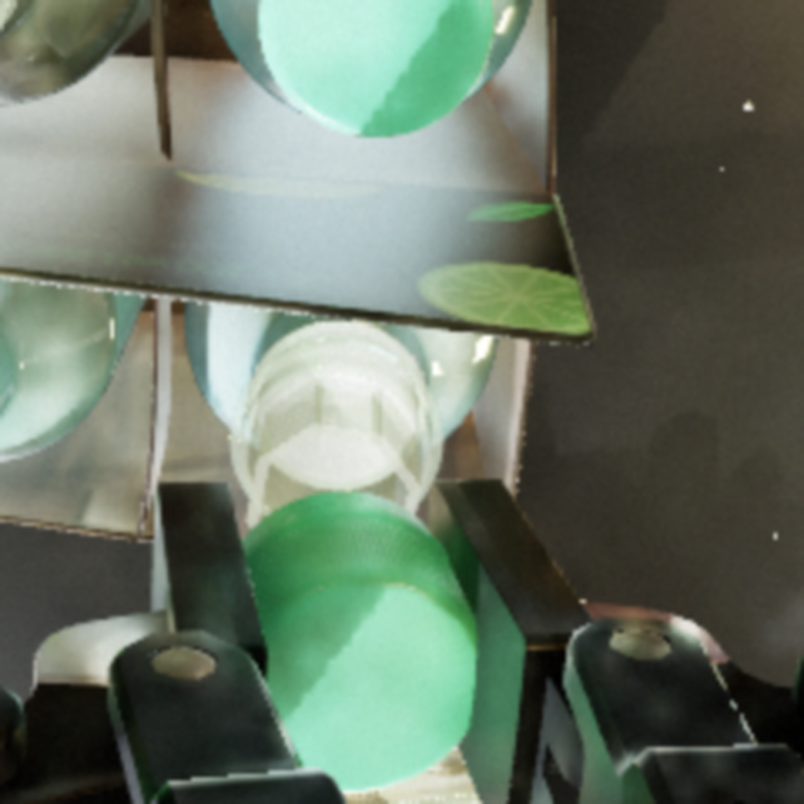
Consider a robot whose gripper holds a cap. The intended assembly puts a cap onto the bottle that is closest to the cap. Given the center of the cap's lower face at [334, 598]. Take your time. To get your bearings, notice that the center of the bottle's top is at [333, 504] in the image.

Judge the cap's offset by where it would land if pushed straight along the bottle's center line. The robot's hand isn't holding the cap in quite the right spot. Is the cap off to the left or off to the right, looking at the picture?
It's off to the right.

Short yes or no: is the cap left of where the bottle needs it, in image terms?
No

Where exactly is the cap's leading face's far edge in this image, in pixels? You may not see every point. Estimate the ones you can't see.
[329, 699]

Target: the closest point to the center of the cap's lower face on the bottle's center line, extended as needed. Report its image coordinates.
[329, 570]

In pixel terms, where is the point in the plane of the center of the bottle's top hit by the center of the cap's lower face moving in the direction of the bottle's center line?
[337, 530]

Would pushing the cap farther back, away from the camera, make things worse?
Yes

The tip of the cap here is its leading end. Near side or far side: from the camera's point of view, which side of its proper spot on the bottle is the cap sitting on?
Far side

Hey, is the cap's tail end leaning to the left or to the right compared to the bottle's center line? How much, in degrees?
Right, 9°

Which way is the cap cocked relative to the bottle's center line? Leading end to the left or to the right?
Left

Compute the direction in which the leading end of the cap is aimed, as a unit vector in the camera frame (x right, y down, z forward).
[0.01, -0.26, 0.97]
